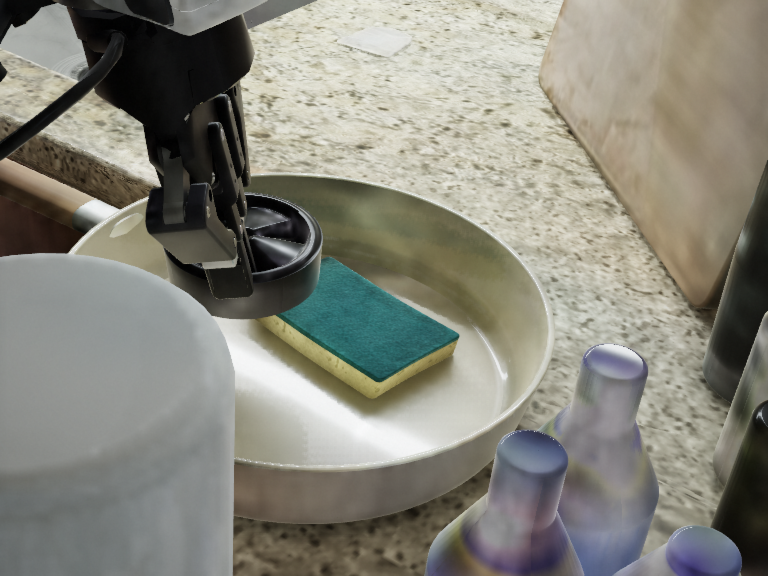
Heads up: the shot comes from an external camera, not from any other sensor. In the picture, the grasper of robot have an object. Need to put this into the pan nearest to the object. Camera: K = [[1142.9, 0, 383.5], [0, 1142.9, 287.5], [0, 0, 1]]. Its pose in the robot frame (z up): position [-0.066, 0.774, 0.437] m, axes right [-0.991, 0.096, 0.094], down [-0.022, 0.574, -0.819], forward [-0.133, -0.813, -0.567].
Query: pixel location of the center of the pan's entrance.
[306, 295]

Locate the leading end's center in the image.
[244, 272]

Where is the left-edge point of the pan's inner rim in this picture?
[58, 283]

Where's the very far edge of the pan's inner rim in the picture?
[307, 175]

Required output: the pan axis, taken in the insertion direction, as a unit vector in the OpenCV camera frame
[-0.09, 0.82, 0.57]

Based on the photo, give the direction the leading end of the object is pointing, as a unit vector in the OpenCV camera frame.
[-0.06, 0.81, 0.59]

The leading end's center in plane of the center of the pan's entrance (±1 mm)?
No

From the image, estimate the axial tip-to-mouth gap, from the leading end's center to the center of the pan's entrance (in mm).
10.9 mm

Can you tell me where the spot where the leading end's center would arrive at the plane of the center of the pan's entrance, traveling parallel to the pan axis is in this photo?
[243, 288]

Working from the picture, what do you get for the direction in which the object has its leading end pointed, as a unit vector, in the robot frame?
[-0.03, -0.02, -1.00]

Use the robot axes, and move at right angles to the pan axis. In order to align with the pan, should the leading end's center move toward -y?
No

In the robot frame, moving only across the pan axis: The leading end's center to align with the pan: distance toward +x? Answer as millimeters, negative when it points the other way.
-36.1

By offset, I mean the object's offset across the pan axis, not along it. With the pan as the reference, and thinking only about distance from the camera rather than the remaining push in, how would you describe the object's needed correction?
Closer to the camera

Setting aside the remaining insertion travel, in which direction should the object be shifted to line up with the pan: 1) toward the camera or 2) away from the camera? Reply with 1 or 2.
1

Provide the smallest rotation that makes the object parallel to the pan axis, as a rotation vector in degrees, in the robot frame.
[1, -2, 0]

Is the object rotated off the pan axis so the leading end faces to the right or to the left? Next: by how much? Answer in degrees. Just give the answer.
Right, 2°

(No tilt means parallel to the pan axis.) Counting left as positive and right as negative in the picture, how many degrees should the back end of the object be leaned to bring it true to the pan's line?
-2°

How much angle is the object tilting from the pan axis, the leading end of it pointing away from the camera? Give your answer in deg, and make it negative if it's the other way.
1

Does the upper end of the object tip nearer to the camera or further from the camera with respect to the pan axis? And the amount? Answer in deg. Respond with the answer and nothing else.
Nearer, 1°

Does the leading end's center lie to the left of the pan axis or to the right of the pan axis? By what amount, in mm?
Left, 36.3 mm

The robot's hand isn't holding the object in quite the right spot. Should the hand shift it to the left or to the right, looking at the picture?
It should shift it to the right.

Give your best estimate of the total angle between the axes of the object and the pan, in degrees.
2°
